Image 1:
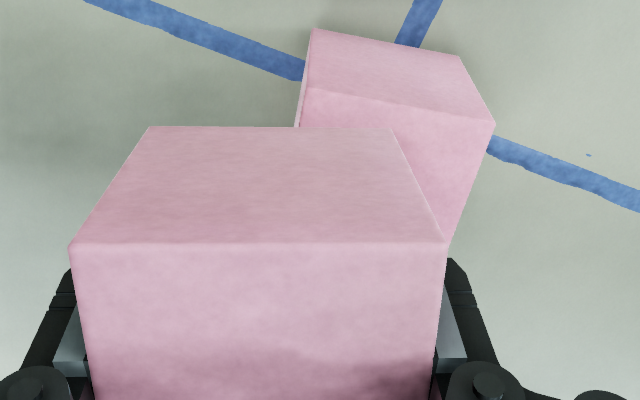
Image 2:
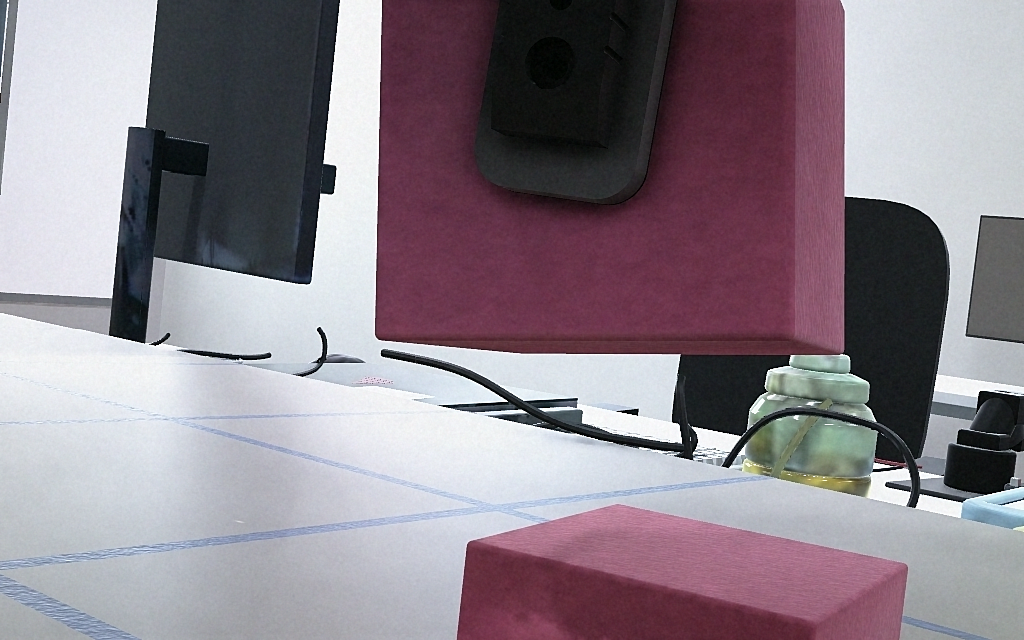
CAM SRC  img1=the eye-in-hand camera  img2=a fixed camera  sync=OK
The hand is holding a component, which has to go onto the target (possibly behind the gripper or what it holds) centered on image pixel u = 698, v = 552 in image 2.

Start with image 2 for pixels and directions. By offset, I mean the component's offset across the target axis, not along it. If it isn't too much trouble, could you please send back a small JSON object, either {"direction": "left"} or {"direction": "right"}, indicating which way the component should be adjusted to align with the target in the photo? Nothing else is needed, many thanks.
{"direction": "right"}
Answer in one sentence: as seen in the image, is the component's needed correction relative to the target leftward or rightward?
Its needed correction is rightward.
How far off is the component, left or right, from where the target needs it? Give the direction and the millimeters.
15 mm left
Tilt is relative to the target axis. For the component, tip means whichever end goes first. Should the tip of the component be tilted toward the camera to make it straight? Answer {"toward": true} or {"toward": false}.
{"toward": false}
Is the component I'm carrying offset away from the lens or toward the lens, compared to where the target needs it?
It's offset toward the lens.
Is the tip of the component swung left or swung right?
It's swung right.
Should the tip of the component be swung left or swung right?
It should be swung left.
